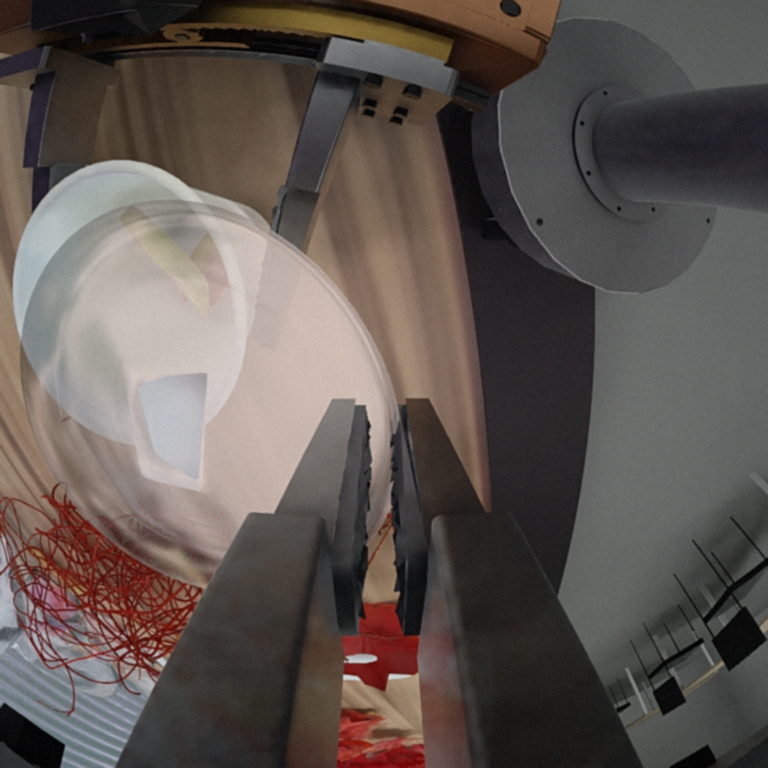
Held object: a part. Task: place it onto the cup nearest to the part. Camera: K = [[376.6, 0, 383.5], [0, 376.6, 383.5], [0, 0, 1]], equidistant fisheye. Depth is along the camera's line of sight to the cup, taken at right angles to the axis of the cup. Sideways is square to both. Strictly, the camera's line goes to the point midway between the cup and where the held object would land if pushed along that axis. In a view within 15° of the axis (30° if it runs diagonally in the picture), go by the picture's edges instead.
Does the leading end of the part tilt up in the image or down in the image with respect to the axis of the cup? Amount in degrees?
6° down

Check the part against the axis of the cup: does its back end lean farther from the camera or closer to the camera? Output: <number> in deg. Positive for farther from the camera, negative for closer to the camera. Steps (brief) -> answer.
Leading end at [190, 420]
10 mm back along its center line: [169, 443]
If it were straight, that would be at [173, 446]
The difference has a component of 0.5 px farther from the camera
At about 3.52 px/mm, that's 0.5 / 3.52 = 0.1 mm
Its back end leans asin(0.1 / 10) = 1° that way, so its leading end points closer to the camera
Final answer: 1

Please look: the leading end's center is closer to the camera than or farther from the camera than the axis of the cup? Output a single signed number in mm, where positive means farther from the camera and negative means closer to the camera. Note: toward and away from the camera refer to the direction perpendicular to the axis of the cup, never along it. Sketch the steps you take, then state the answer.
Leading end at [190, 420], cup at [105, 318]
Gap along the axis ≈ 5.3 mm
Pushed straight on, it lands at [198, 408]
Its miss has a component of 16.5 px closer to the camera
Scale that way ≈ 3.37 px/mm
Offset = 16.5 / 3.37 = 4.9 mm
Final answer: -4.9

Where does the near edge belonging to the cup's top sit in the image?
[212, 215]

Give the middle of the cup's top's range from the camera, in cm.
9.4 cm

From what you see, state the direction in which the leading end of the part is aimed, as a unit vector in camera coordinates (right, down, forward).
[-0.01, -0.37, 0.93]

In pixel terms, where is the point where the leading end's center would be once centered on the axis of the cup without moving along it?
[92, 326]
